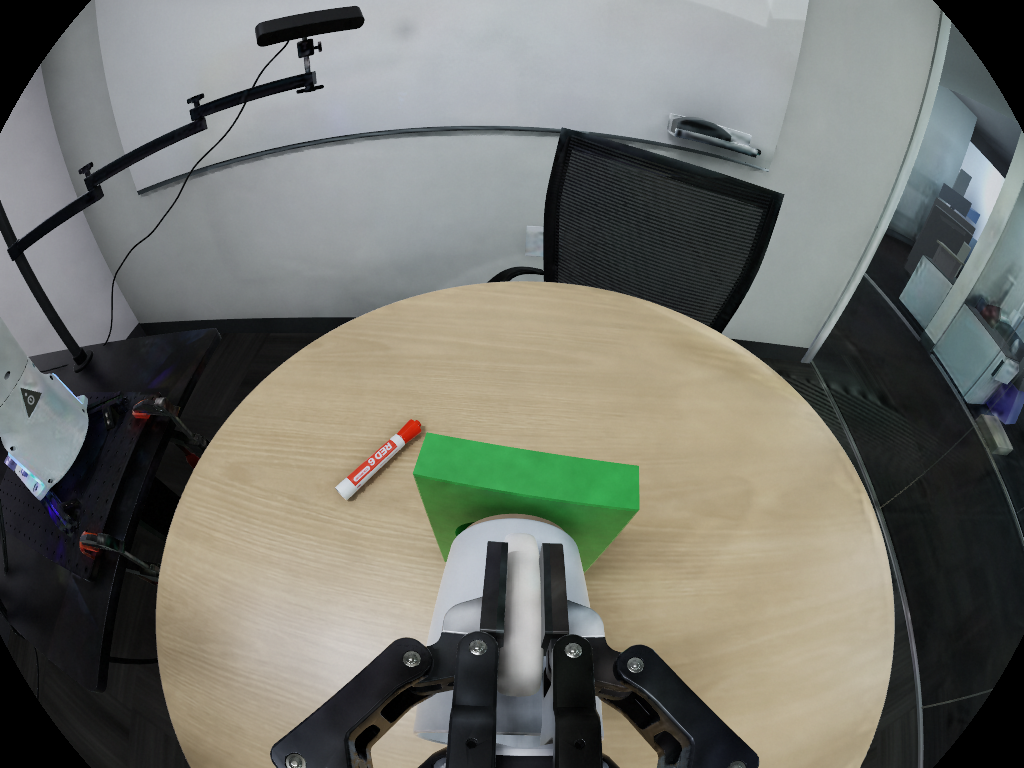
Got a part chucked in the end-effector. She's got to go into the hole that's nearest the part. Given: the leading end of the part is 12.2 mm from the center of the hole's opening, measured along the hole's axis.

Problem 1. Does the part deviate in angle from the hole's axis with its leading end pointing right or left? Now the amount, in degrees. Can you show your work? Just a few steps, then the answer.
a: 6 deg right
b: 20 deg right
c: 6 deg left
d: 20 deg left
Leading end at (514, 547)
50 mm back along its center line: (512, 618)
If it were straight, that would be at (501, 623)
The difference has a component of 9.8 px right
At about 1.75 px/mm, that's 9.8 / 1.75 = 5.6 mm
Its back end leans asin(5.6 / 50) = 6° that way, so its leading end points left
Final answer: c
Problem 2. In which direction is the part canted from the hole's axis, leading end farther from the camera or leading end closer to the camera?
Farther
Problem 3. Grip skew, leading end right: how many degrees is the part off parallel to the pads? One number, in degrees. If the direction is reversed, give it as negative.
0
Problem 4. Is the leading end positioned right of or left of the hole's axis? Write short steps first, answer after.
Leading end at (514, 547), hole at (512, 544)
Gap along the axis ≈ 12.2 mm
Pushed straight in, it lands at (517, 530)
Its miss has a component of 3.1 px right
Scale that way ≈ 1.47 px/mm
Offset = 3.1 / 1.47 = 2.1 mm
Final answer: Right
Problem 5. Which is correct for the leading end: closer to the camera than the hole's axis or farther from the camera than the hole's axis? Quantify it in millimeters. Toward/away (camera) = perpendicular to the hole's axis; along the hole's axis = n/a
Can't tell exactly from this view: somewhere between 36.0 mm closer and 26.0 mm closer. I'd look again from closer, or from another side.
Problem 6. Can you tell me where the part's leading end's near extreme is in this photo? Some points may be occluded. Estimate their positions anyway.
(518, 513)
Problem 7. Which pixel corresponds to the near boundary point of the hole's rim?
(515, 523)
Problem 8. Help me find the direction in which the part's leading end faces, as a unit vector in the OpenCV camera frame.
[0.03, -0.53, 0.85]
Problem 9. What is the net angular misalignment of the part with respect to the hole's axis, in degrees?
18 deg
